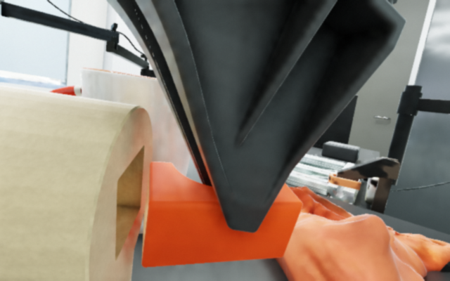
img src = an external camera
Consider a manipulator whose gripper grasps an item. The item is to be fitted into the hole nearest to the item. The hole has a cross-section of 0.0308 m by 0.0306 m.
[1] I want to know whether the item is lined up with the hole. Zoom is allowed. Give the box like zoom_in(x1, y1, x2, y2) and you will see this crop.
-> zoom_in(90, 31, 340, 281)
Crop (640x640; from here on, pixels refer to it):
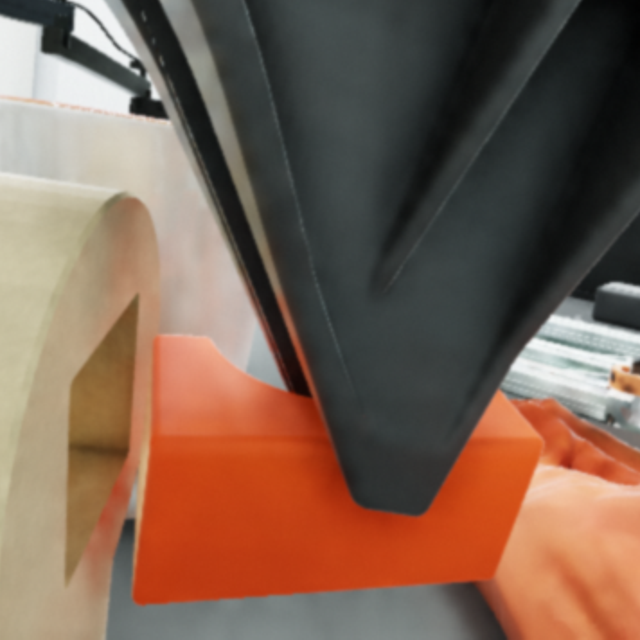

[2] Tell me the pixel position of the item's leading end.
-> (143, 459)

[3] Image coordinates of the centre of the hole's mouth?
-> (106, 425)

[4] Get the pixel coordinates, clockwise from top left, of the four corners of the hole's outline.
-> (139, 289), (129, 452), (64, 594), (69, 383)

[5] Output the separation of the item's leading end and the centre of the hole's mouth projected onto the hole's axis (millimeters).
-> 5 mm

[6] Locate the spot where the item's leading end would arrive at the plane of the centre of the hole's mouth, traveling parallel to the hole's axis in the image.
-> (111, 455)

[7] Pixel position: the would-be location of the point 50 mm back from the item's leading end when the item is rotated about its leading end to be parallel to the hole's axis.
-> (454, 491)

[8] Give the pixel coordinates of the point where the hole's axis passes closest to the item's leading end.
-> (139, 429)

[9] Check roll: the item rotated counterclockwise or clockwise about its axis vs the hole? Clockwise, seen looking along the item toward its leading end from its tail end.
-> Counterclockwise

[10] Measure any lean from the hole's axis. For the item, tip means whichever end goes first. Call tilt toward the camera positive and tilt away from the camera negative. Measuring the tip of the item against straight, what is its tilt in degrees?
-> +11.3°

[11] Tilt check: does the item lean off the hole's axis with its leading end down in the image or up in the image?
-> Down

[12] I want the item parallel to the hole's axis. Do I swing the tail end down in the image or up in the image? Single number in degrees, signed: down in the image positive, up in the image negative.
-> 5.8

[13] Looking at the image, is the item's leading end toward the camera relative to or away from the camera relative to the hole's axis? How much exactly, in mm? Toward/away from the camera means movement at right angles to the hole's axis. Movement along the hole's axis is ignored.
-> Away, 8 mm

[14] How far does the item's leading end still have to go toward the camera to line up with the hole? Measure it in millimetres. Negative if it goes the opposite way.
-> 8
